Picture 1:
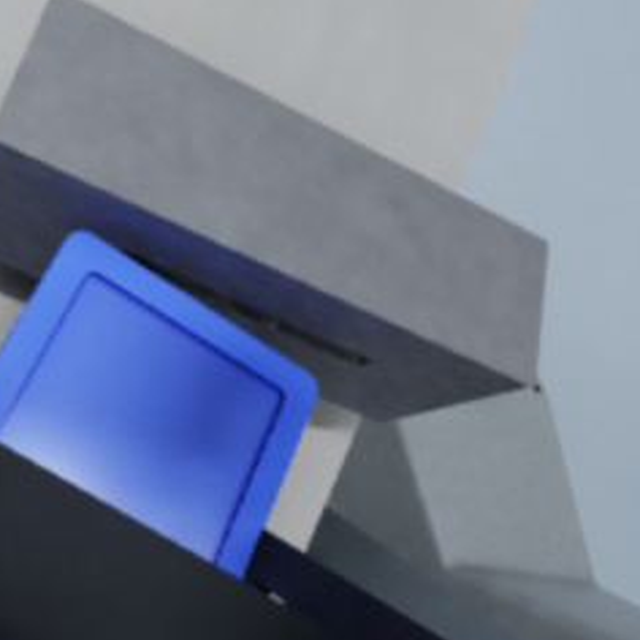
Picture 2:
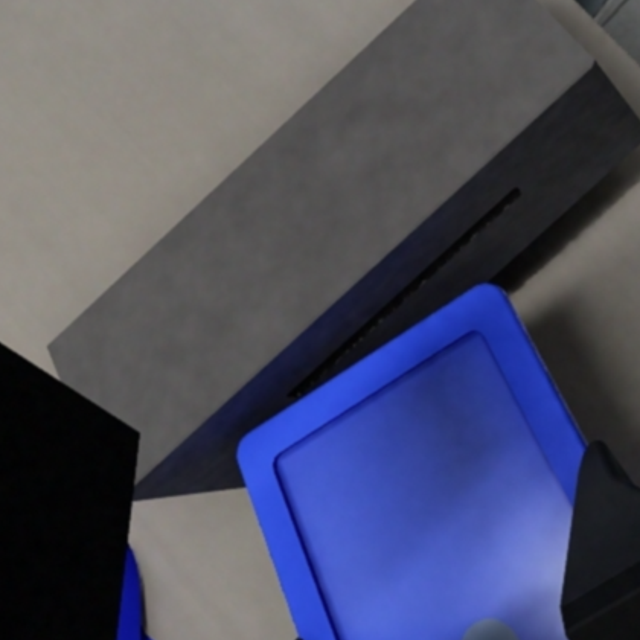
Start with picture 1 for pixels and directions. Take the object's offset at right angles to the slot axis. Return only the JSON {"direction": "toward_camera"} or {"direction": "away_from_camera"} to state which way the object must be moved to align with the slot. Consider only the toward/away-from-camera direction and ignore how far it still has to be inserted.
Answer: {"direction": "away_from_camera"}
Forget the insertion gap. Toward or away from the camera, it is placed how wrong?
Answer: Too much toward the camera
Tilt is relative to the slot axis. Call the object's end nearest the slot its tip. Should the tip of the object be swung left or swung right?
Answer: It should be swung left.
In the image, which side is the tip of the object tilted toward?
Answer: Right
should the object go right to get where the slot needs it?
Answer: yes
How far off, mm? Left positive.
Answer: 11 mm
